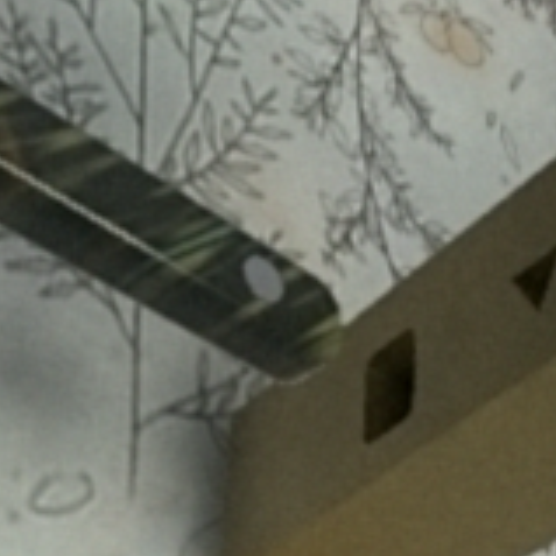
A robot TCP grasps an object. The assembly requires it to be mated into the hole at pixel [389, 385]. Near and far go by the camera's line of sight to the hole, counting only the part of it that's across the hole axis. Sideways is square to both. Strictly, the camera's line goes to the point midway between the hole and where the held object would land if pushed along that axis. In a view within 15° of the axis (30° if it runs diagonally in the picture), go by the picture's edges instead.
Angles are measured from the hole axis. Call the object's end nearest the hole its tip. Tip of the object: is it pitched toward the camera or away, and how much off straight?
Away, 5°

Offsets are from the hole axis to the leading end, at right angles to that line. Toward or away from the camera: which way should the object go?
Away from the camera

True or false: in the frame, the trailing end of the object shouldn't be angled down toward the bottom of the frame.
False

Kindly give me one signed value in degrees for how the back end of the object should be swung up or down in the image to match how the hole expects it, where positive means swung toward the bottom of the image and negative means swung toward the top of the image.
+3°

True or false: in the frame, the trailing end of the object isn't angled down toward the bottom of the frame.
True
